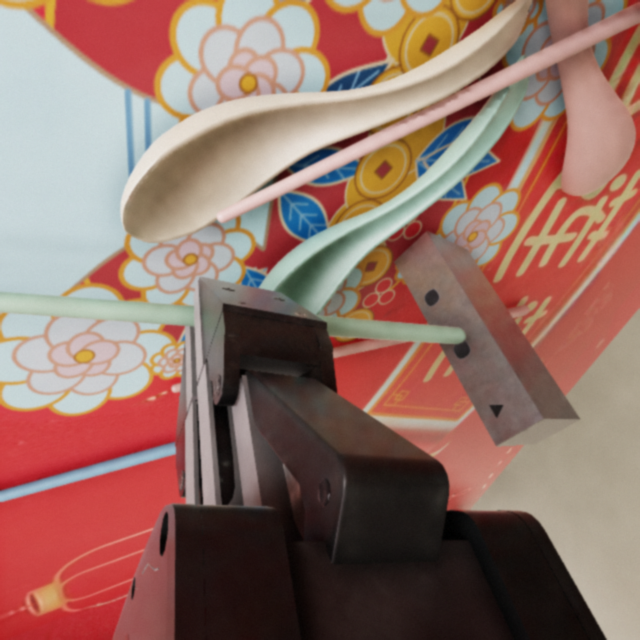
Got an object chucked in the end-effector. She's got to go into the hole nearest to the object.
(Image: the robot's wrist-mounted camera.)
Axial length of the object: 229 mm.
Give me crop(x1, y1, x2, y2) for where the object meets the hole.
crop(400, 280, 500, 380)
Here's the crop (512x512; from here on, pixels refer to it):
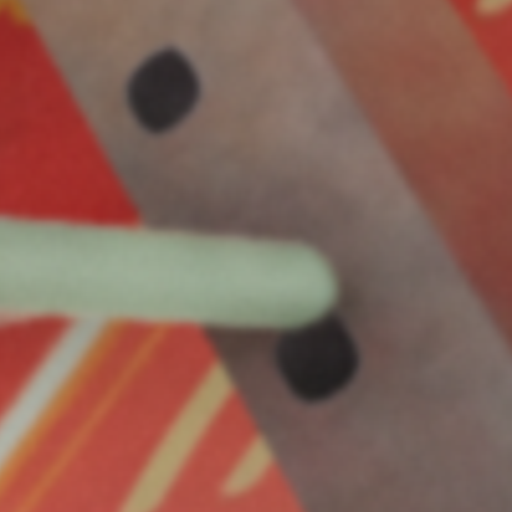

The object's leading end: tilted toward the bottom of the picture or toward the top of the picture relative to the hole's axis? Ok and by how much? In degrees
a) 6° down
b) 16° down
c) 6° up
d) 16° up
c
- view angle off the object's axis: 44°

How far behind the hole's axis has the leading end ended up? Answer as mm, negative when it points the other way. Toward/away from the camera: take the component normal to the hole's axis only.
-0.4
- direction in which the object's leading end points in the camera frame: [0.86, 0.07, 0.50]
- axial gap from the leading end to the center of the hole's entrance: 2.6 mm

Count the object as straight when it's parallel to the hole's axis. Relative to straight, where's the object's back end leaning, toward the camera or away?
It's leaning away from the camera.
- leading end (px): (319, 287)
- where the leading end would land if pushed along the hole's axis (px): (336, 291)
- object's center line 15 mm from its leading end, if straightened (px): (214, 263)
